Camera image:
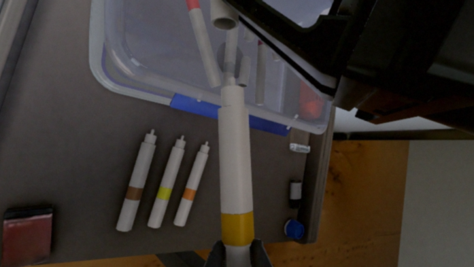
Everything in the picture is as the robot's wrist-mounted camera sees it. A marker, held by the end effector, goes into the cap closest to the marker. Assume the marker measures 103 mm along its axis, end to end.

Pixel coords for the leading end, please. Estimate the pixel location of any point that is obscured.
(231, 76)
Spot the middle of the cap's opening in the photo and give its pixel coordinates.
(224, 24)
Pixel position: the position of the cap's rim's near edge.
(224, 17)
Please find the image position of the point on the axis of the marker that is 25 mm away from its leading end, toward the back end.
(233, 130)
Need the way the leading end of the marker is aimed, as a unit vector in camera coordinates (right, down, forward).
[-0.04, -0.99, 0.12]
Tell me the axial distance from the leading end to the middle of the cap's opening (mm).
28 mm
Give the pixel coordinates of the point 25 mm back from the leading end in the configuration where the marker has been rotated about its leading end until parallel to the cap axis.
(232, 131)
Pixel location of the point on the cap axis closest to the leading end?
(225, 81)
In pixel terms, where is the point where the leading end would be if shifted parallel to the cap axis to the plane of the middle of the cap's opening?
(231, 13)
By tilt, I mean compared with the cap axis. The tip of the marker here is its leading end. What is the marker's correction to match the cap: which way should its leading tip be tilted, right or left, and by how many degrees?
Right, 2 degrees
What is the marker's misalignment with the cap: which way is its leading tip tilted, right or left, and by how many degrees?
Left, 2 degrees
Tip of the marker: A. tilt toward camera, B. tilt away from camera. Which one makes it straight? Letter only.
A
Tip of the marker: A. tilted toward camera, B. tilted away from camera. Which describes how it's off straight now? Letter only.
B
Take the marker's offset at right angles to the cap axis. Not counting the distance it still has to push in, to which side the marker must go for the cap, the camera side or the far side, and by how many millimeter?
To the far side, 9 mm.
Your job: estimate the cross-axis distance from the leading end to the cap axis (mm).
10 mm
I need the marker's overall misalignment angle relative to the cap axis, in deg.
10°
